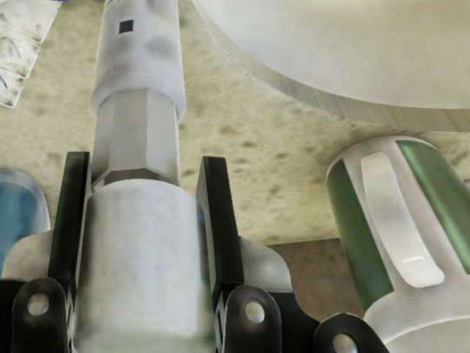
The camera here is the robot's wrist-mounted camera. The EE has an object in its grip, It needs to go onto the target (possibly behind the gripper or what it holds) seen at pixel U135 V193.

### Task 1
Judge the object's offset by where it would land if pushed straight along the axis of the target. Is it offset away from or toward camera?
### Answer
Toward
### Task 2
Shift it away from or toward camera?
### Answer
Away
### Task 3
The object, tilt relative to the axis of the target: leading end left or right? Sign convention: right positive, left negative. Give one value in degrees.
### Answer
0.4
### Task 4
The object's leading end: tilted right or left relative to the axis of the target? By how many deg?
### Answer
Right, 0.4 deg
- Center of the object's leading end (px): (143,209)
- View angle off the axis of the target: 56.8 deg
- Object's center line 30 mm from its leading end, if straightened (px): (142,322)
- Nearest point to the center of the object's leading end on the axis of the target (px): (135,216)
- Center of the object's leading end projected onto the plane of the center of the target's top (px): (144,187)
